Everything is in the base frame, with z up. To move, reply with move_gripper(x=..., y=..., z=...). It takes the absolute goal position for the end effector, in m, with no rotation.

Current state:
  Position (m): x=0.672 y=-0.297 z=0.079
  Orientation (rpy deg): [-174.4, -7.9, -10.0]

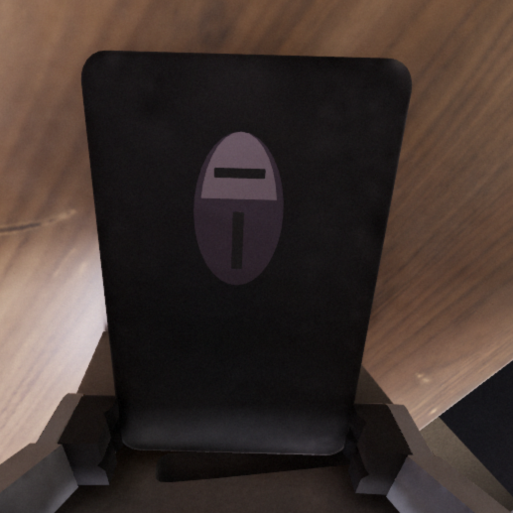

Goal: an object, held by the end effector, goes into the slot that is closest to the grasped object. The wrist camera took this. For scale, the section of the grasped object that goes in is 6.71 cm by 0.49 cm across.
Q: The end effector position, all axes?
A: x=0.672 y=-0.297 z=0.079
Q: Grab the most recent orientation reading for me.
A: [-174.4, -7.9, -10.0]
